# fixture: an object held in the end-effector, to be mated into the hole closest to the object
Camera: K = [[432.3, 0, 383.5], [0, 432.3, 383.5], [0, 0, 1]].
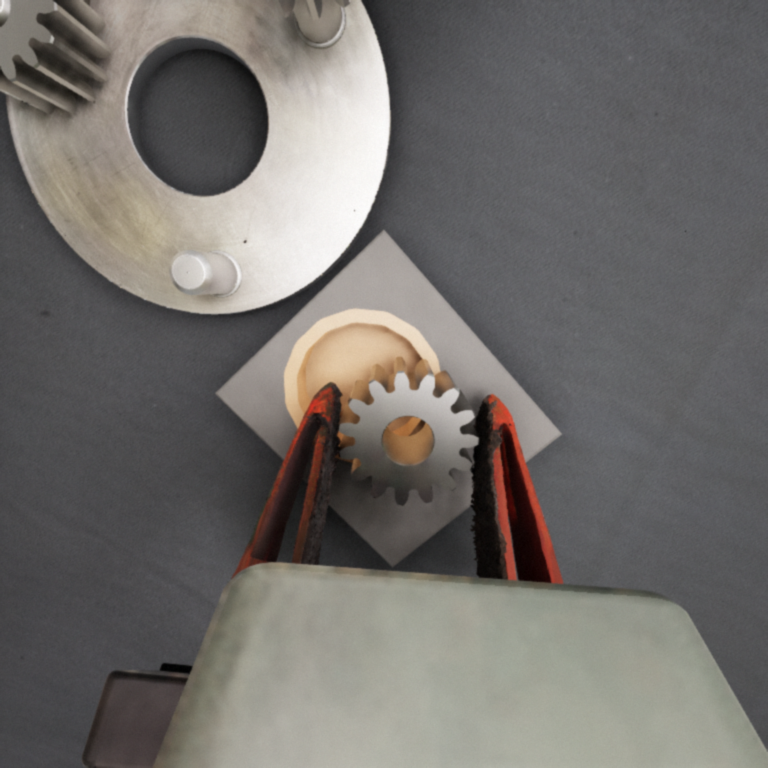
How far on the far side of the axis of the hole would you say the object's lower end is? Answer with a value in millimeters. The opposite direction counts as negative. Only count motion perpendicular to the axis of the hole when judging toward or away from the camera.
7.3
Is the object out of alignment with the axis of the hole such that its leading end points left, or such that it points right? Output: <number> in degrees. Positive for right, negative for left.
-1
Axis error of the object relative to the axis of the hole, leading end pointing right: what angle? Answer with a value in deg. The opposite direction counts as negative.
-1
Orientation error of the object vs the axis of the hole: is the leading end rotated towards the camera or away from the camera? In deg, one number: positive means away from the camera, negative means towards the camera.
0
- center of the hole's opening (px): (362, 389)
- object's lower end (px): (405, 415)
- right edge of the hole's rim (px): (429, 396)
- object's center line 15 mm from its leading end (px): (406, 429)
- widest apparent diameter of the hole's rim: 133 px
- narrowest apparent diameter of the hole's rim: 128 px
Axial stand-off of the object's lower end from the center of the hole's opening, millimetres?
Hard to tell when looking along the axis: about 0 to 11 mm. A look from the side would settle it.
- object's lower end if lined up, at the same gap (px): (362, 391)
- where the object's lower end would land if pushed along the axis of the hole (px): (405, 413)
